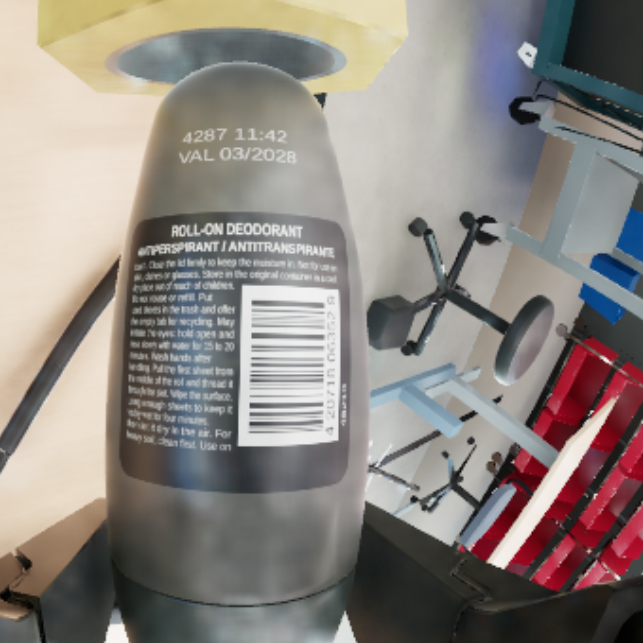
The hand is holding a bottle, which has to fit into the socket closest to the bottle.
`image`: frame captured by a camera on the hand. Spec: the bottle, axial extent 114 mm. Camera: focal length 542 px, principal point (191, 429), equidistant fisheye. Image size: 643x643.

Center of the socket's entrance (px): (225, 61)
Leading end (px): (238, 68)
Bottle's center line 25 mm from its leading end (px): (239, 203)
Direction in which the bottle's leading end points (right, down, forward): [0.01, -0.98, -0.20]
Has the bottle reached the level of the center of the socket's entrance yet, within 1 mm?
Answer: Yes
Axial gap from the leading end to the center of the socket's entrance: 0.6 mm
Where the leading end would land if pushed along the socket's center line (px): (238, 65)
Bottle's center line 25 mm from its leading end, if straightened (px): (240, 206)
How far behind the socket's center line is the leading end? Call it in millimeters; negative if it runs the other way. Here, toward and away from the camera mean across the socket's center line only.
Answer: 2.4
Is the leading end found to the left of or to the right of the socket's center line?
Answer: Right
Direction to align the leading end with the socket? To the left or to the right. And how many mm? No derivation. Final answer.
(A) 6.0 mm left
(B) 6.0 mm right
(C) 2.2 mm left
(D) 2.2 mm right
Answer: C
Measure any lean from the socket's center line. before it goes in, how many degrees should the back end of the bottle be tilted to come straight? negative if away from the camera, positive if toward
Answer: -9°
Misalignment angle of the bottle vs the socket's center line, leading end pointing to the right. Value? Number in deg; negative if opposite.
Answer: 0
